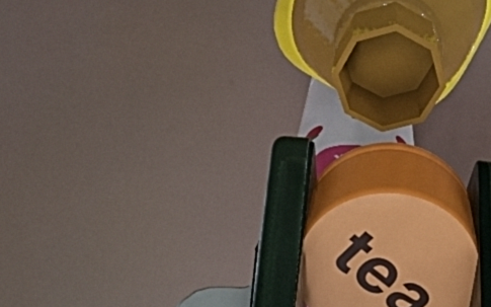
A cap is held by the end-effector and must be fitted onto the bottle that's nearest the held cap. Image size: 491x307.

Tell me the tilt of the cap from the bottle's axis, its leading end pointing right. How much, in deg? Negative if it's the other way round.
+0.6
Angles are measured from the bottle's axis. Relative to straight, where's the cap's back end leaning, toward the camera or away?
It's leaning toward the camera.
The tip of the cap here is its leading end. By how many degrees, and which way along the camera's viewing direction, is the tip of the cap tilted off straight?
5.4° away from the camera
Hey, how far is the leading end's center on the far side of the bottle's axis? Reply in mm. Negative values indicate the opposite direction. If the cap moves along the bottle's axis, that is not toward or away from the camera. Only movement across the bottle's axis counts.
+13
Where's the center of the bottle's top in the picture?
(388, 80)
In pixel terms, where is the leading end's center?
(388, 215)
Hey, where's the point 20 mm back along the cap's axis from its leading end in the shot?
(387, 273)
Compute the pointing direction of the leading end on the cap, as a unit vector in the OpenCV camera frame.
[0.04, -0.45, 0.89]
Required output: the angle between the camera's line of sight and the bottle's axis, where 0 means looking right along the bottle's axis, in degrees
22.4°
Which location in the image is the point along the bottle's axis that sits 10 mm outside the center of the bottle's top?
(389, 98)
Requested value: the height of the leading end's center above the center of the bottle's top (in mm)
35 mm
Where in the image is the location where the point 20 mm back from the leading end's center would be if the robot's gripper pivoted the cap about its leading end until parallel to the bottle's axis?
(389, 282)
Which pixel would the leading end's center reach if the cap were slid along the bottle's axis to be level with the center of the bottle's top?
(387, 132)
